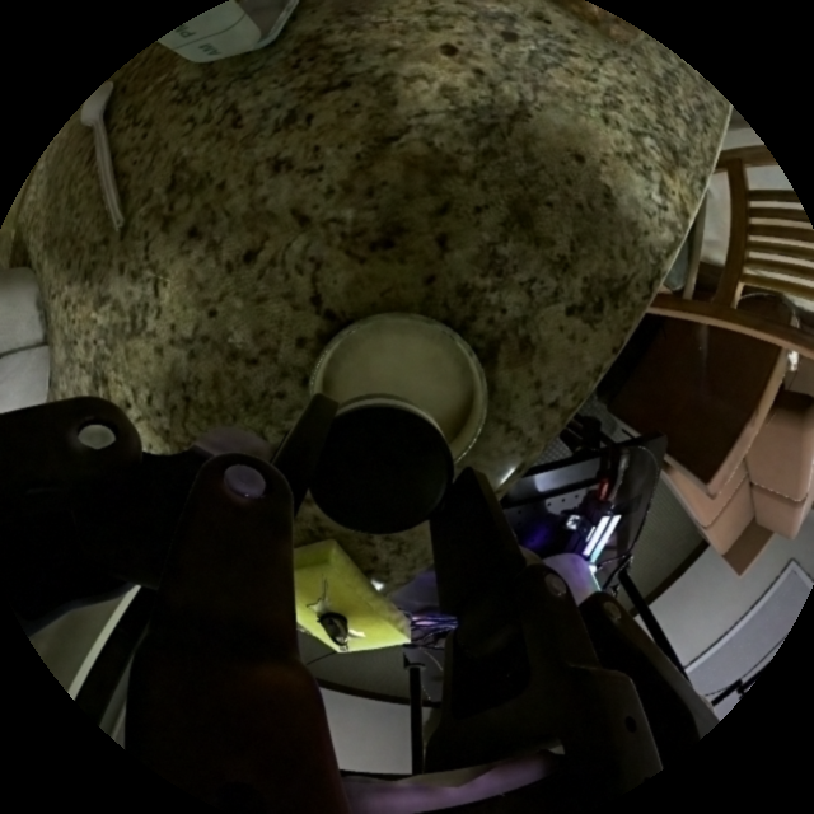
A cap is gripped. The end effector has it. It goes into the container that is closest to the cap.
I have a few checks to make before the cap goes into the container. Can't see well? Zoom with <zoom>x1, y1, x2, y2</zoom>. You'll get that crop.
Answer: <zoom>210, 230, 590, 610</zoom>
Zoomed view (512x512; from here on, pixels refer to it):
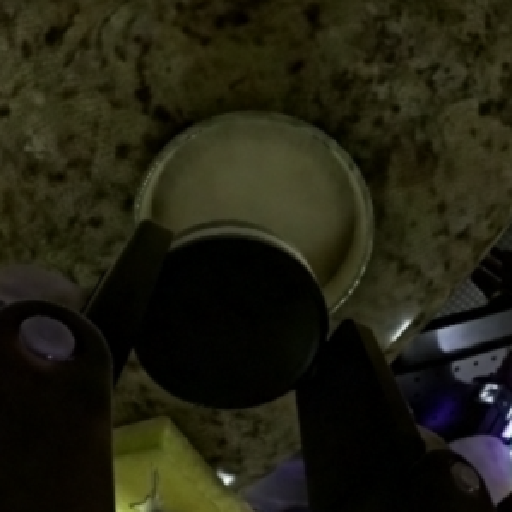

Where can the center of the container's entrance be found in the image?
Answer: (252, 237)

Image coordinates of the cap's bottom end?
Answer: (227, 305)

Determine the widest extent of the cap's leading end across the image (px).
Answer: 177

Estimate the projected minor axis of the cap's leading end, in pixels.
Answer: 156

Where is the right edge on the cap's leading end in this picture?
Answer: (314, 307)

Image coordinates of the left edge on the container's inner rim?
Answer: (136, 227)

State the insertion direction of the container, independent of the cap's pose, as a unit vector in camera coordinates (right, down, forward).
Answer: [-0.02, -0.35, 0.94]

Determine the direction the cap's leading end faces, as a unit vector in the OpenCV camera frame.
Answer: [-0.12, -0.32, 0.94]

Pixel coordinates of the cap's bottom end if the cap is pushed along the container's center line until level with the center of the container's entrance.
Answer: (235, 248)

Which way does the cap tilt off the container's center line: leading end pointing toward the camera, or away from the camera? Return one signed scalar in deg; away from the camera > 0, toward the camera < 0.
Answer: 2.1

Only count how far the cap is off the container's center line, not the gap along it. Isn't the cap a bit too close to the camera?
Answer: No

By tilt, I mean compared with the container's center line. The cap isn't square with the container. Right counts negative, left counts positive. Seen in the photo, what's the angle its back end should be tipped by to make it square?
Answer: 5.6°
